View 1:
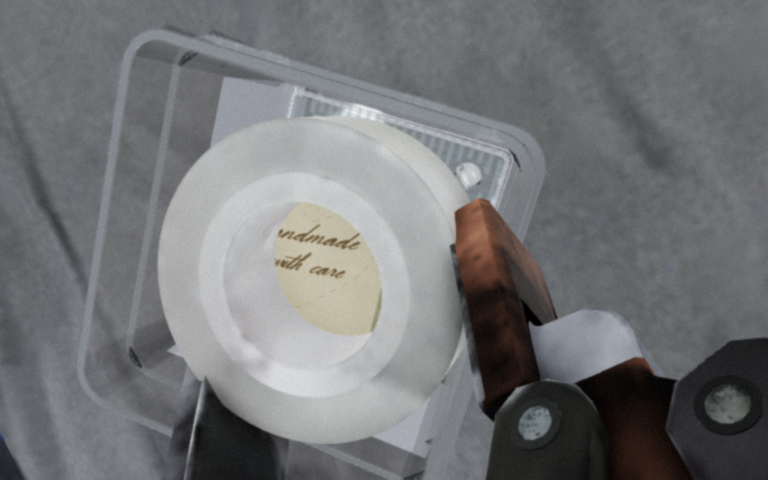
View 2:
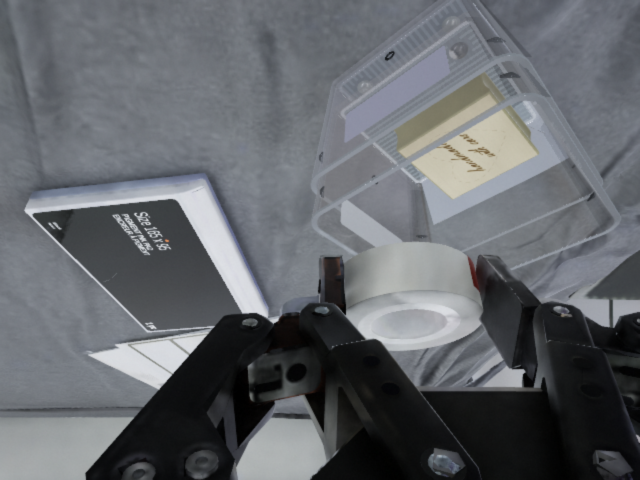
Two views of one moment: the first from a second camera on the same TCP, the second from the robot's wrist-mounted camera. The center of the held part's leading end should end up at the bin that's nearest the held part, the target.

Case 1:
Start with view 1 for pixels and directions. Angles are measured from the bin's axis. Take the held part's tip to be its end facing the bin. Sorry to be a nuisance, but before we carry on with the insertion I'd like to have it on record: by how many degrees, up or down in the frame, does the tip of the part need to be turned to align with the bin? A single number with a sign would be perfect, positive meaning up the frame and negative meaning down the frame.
+2.0°
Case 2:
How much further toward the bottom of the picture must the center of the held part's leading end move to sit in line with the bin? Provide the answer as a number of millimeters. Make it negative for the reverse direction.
14.5
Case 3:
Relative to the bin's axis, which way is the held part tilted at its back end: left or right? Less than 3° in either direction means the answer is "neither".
neither
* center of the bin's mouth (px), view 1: (274, 287)
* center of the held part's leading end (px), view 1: (342, 263)
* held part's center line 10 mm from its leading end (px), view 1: (321, 275)
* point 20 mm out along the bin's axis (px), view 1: (233, 312)
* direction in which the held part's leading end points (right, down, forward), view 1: [0.31, -0.17, 0.94]
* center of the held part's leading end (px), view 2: (402, 278)
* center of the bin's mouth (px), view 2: (466, 224)
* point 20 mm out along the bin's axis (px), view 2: (477, 263)
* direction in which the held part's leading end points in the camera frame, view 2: [-0.01, -0.83, 0.55]
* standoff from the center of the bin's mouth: 27.8 mm
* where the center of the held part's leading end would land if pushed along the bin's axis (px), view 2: (394, 221)
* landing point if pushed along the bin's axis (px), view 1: (387, 233)
